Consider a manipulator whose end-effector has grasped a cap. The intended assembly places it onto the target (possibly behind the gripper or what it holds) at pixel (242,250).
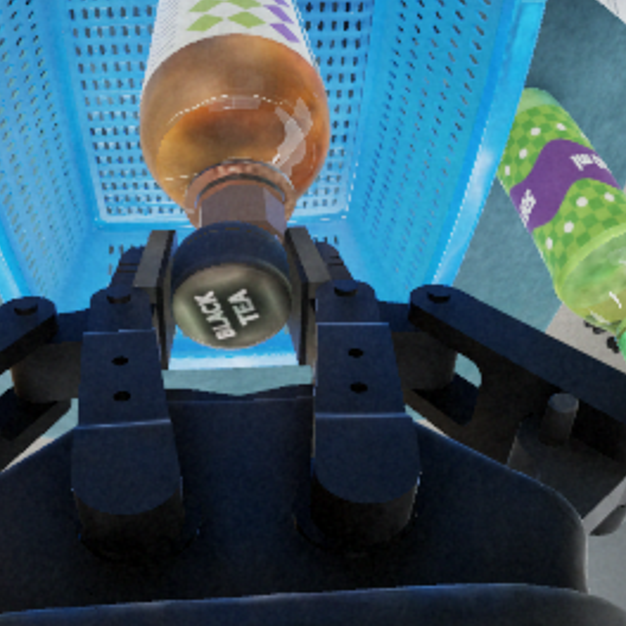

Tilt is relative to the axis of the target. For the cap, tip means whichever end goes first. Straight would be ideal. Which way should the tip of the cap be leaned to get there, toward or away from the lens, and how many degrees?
Toward the lens, 12°

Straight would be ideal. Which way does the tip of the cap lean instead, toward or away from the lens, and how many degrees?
Away from the lens, 12°

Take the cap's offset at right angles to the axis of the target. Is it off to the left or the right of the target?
left

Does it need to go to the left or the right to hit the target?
right
